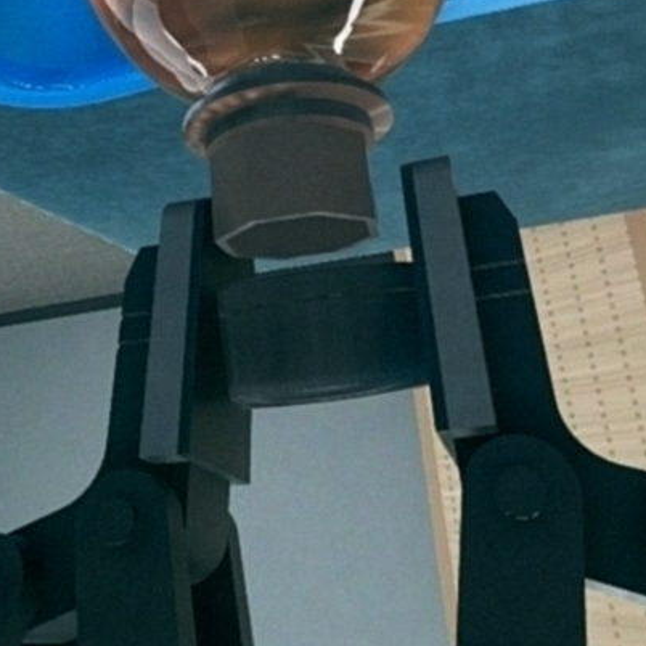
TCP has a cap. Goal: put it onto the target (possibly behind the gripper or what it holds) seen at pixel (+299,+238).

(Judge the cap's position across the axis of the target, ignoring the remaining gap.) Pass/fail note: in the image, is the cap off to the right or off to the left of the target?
Off to the right
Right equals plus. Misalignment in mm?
2.5 mm
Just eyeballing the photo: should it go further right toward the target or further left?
It should go further left.
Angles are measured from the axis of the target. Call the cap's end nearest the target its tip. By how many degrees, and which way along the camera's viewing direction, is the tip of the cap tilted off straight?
7° toward the camera
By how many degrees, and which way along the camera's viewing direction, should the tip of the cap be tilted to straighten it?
7° away from the camera
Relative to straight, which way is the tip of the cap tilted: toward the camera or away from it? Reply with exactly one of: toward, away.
toward
